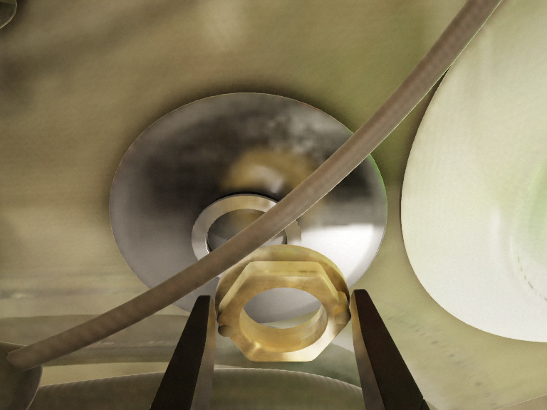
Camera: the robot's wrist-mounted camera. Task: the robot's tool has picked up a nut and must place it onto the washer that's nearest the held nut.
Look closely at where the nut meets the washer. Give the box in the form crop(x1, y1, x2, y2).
crop(140, 140, 410, 410)
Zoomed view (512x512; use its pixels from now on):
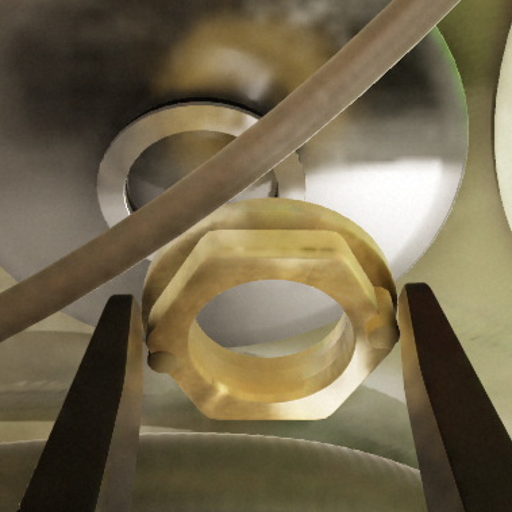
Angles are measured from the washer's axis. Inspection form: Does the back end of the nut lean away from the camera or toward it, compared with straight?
The back end leans 3.5° toward the camera.
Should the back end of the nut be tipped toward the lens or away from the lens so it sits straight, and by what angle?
Away from the lens, 3.5°
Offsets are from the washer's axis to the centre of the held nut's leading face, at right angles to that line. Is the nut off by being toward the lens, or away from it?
Away from the lens, 1.9 mm.
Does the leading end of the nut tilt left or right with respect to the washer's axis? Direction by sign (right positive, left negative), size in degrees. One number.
1.0
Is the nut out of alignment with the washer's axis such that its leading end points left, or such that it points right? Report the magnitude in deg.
1.0° right
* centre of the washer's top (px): (202, 195)
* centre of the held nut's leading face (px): (268, 300)
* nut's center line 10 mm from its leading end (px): (270, 340)
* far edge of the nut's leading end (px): (267, 388)
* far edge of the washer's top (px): (205, 273)
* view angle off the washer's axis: 37.7°
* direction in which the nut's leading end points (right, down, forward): [-0.02, -0.48, 0.88]
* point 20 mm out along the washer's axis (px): (199, 259)
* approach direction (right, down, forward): [-0.03, -0.53, 0.85]
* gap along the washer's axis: 29.4 mm
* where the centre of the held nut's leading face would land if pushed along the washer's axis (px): (261, 201)
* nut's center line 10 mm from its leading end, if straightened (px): (271, 342)
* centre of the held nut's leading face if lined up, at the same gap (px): (198, 294)
